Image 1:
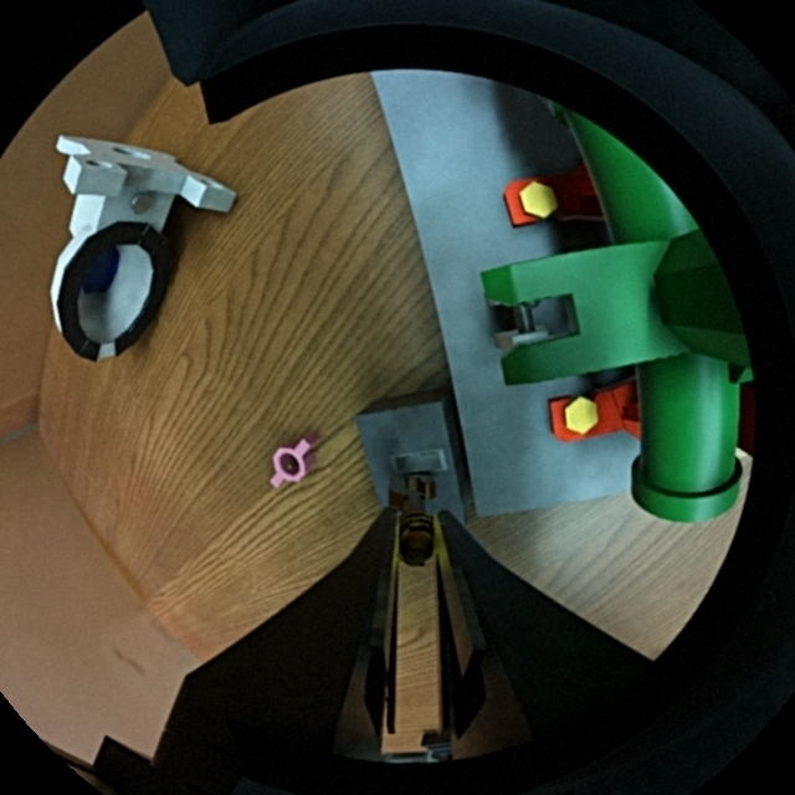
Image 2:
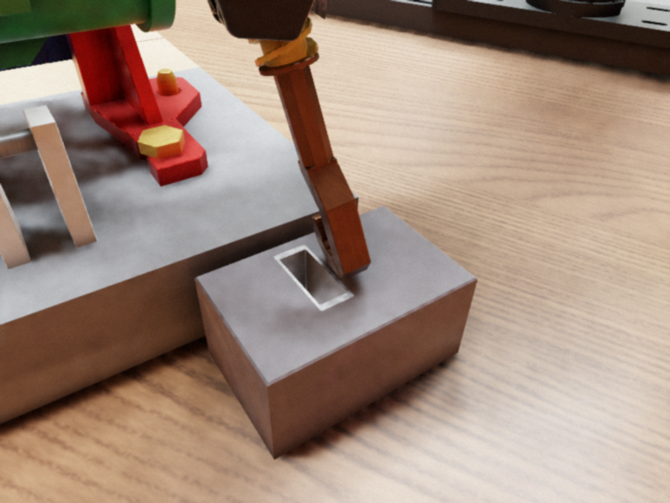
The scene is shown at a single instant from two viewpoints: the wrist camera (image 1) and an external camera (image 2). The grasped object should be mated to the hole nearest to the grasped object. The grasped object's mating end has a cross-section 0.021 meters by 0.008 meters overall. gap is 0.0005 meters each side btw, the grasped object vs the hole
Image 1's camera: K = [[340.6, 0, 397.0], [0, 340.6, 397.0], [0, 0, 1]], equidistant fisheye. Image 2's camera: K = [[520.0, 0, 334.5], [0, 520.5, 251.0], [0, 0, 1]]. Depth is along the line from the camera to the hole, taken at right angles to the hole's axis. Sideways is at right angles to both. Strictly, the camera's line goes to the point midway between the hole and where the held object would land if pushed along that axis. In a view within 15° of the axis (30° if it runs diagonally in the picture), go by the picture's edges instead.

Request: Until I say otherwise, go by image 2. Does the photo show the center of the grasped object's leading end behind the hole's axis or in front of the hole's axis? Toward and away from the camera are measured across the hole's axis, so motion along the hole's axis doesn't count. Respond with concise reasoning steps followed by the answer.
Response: Image 2: leading end at [347, 266], hole at [312, 275]
Image 1: leading end at [412, 482], hole at [418, 463]
Let g be the gap along the axis, d the offset away from image 2's camera, and s the offset to the right in image 2
s ≈ 9.8 mm
In image 2 it looks 2.5 mm out along the axis: 0.74 g + 0.67 d - 0.03 s = 2.5
In image 1 it looks 1.4 mm across the axis (right is positive): 1.0 d = 1.4
Solving: g = 2.5 mm, d = 1.4 mm
So: Behind
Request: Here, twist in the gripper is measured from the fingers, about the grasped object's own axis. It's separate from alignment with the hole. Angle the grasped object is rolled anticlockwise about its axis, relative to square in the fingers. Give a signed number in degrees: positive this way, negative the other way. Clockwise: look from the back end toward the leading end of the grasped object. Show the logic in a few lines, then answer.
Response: Across its leading end, its midline runs from [334, 271] to [359, 260]
Square in the fingers, that would run from [334, 271] to [359, 260]
So it's rolled about 0°
So: 0
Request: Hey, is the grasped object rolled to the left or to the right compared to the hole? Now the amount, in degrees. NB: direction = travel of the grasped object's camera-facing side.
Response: 11° left
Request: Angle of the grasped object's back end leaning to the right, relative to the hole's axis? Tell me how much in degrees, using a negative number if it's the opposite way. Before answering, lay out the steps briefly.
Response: Leading end at [347, 266]
50 mm back along its center line: [297, 92]
If it were straight, that would be at [356, 95]
The difference has a component of 59.0 px to the left
At about 4.42 px/mm, that's 59.0 / 4.42 = 13.3 mm
Its back end leans asin(13.3 / 50) = 15° that way, so its leading end points to the right
So: -15
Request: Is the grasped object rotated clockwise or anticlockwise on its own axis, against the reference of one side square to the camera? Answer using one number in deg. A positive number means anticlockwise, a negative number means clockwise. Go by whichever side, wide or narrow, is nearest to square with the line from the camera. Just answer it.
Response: 14
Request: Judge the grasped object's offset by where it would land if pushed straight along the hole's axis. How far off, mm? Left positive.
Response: -9.8 mm
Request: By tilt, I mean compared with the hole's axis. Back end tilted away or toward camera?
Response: away
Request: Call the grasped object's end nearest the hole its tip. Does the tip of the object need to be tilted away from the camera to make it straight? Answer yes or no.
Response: yes
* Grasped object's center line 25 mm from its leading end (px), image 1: [413, 498]
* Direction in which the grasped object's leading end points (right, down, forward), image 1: [0.03, -0.03, 1.00]
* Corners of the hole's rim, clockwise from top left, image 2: [279, 259], [305, 249], [347, 292], [319, 305]
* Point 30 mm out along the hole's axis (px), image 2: [311, 184]
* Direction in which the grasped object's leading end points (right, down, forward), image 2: [0.24, 0.82, 0.52]
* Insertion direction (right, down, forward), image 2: [-0.02, 0.77, 0.64]
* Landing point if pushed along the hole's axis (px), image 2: [346, 272]
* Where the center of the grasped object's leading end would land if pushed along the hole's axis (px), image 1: [413, 480]
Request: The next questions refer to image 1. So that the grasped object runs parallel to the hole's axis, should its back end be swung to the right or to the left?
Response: Left
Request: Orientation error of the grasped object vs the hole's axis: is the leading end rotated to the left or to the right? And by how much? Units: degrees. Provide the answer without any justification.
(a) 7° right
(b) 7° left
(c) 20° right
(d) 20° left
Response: b
